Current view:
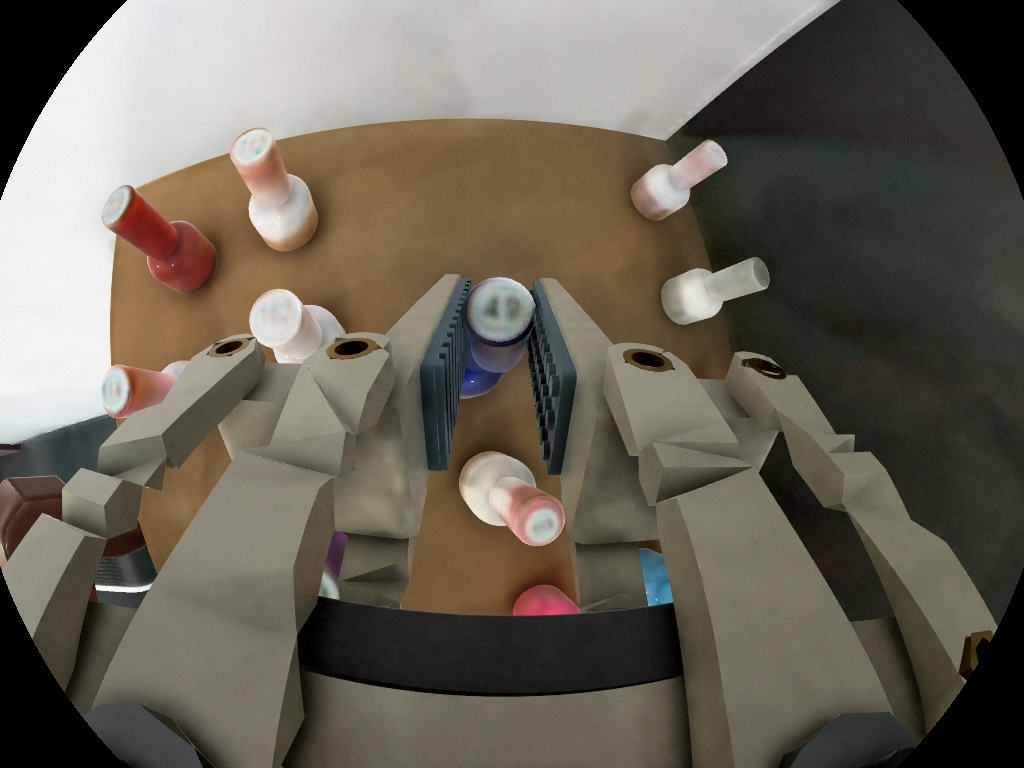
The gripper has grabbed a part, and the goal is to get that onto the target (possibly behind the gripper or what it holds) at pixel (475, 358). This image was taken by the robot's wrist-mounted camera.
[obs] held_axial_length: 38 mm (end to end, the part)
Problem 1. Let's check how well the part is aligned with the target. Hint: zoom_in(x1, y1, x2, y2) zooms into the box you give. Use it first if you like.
zoom_in(420, 270, 610, 460)
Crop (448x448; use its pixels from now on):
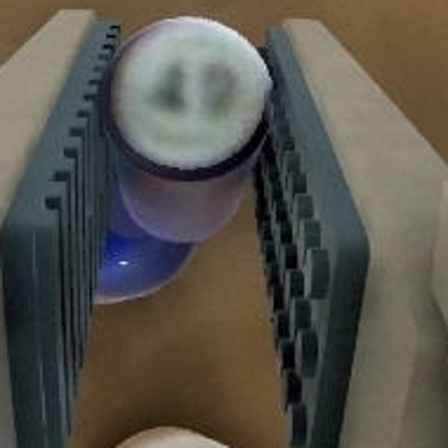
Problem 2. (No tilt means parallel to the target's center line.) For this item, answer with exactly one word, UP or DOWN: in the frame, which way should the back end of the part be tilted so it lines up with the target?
DOWN
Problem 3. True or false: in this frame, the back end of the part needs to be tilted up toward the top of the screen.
False
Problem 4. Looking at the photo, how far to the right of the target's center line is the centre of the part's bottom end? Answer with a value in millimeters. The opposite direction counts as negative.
+1.7
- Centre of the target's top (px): (131, 208)
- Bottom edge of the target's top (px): (130, 263)
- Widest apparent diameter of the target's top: 111 px
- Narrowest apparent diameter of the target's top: 106 px
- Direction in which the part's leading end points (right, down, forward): [-0.05, 0.13, 0.99]
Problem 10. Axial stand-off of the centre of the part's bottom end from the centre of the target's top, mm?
Can't tell exactly when looking along the axis: roughly 15 to 31 mm. A look from the side would help.
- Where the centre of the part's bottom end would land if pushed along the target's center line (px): (141, 206)
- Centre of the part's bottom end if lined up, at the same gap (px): (169, 184)
